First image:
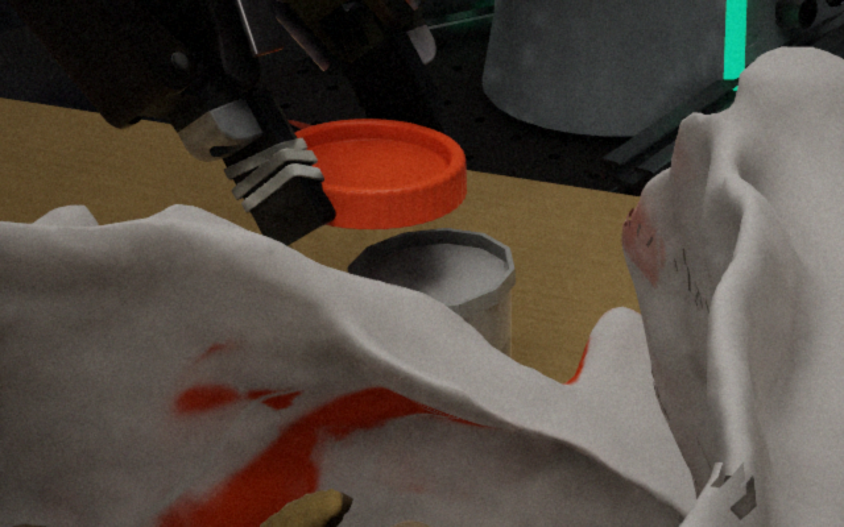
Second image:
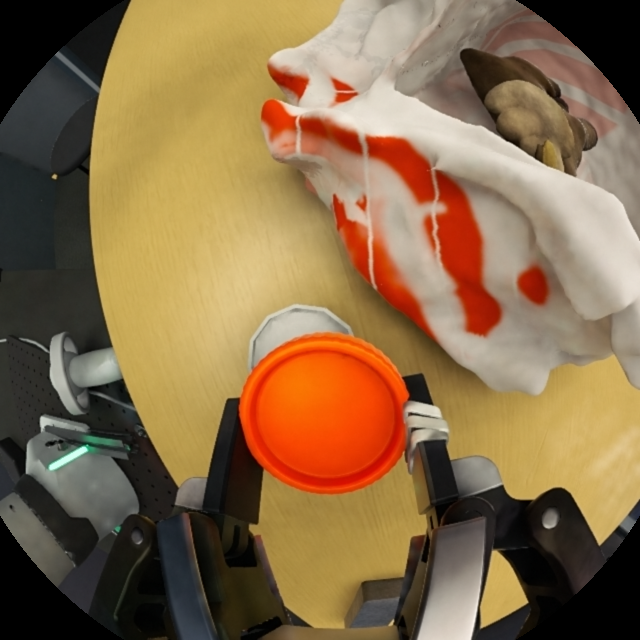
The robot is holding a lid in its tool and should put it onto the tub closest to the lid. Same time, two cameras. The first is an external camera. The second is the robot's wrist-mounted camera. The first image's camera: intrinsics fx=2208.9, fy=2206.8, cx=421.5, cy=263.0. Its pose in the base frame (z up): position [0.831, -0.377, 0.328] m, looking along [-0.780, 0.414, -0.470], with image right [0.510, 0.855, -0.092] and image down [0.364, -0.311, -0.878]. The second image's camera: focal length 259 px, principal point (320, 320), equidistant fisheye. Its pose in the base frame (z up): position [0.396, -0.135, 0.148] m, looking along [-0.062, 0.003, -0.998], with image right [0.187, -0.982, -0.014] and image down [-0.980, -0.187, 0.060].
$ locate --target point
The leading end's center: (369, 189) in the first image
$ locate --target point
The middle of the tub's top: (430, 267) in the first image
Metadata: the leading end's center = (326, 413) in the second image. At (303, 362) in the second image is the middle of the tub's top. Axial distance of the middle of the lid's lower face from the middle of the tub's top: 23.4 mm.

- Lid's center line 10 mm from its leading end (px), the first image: (369, 154)
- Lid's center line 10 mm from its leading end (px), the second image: (322, 426)
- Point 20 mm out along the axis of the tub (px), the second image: (298, 376)
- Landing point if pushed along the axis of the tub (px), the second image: (325, 389)
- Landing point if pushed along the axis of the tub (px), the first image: (378, 267)
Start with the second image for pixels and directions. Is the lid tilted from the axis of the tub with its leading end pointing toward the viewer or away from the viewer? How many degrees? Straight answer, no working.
1° away
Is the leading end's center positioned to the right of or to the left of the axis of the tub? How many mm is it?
10.1 mm right
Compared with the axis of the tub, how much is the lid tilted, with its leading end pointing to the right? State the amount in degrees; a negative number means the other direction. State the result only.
7
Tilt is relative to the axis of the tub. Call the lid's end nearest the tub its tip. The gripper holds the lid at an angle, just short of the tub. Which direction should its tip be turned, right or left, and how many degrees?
Left, 7 degrees
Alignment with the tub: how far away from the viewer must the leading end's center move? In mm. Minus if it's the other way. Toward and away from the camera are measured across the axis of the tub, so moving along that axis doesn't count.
-10.1
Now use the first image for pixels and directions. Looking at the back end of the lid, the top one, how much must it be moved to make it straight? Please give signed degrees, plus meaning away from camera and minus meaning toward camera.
-2°
